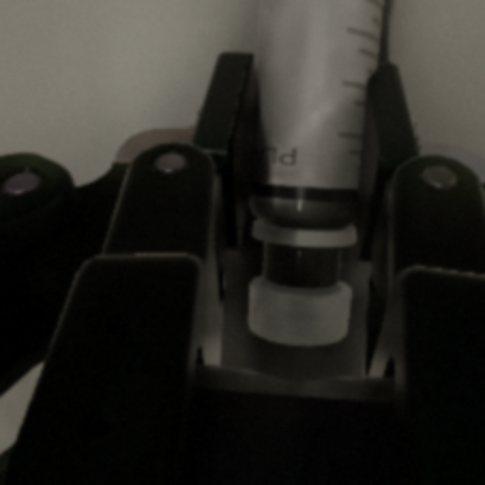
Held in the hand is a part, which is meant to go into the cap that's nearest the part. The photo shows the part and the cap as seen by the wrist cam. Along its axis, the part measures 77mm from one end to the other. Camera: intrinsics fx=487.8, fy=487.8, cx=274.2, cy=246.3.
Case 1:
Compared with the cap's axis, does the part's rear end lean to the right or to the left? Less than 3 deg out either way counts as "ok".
ok

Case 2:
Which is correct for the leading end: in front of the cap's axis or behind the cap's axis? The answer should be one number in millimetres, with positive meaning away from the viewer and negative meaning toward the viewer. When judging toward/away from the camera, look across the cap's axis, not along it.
0.0

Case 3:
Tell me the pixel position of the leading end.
(300, 279)

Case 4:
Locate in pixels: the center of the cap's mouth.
(300, 284)

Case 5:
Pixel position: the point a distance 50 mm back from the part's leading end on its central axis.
(318, 35)

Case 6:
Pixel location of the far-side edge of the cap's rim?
(301, 275)

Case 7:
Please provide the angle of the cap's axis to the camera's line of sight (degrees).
76 deg

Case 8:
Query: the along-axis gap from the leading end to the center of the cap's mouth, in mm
1.1 mm

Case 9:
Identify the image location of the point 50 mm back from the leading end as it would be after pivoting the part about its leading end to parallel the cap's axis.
(319, 35)

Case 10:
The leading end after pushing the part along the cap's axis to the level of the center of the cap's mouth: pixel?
(300, 284)
